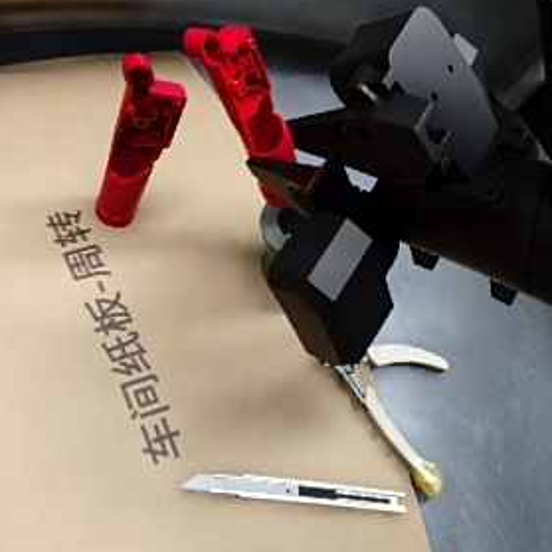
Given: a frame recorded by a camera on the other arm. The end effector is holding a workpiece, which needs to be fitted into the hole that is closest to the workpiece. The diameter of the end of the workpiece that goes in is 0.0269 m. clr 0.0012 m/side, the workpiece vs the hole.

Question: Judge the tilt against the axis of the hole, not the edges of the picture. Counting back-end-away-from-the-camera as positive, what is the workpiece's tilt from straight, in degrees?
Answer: 2.4 degrees
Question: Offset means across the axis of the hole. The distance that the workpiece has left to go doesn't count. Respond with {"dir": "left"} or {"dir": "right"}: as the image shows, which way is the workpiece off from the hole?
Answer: {"dir": "left"}
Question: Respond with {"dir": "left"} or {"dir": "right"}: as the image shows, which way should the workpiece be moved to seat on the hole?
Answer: {"dir": "right"}
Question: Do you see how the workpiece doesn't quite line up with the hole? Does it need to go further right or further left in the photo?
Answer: It needs to go further right.
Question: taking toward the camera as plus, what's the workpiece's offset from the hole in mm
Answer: -12 mm
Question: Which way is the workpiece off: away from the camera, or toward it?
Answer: away
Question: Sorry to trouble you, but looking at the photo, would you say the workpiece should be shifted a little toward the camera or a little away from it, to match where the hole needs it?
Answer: toward
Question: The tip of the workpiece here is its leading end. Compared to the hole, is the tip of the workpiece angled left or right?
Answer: Right.
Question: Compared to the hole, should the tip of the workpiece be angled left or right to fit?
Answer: Left.
